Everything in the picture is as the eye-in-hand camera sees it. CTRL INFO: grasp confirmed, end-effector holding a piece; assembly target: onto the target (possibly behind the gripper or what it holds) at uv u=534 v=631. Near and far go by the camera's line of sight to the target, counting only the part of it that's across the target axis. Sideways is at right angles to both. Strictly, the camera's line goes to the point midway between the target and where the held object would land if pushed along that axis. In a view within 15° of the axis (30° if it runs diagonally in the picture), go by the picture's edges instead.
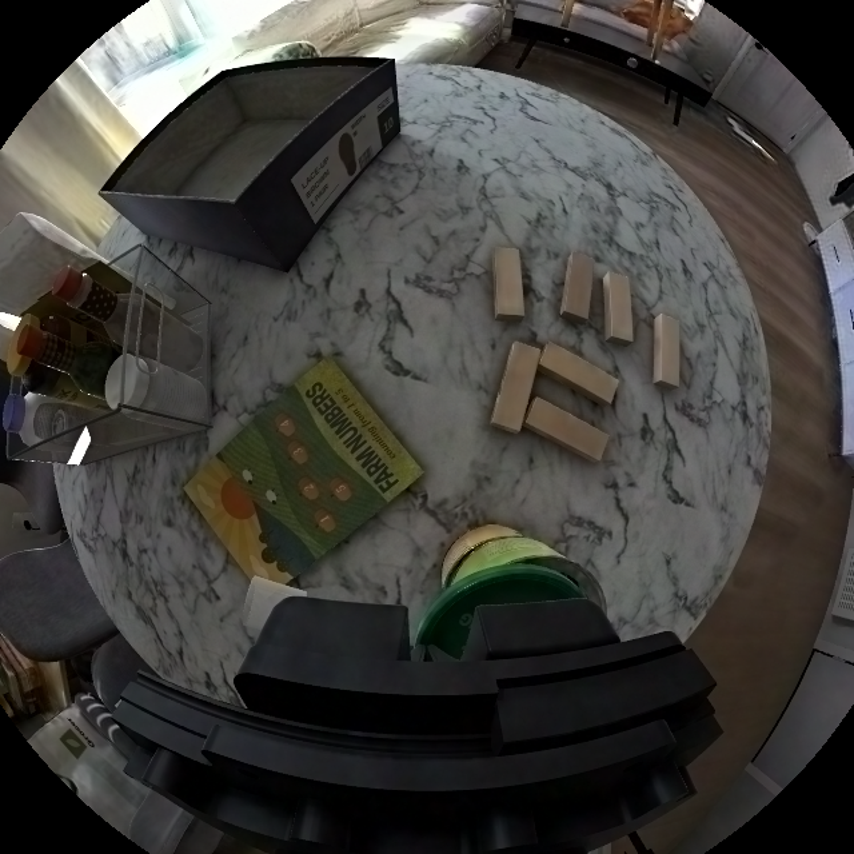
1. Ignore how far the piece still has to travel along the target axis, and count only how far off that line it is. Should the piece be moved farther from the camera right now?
Yes

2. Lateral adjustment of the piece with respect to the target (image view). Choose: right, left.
Right

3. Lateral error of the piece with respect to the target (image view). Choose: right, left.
Left

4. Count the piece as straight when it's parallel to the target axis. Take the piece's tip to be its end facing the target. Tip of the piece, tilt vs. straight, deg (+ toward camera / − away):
3°
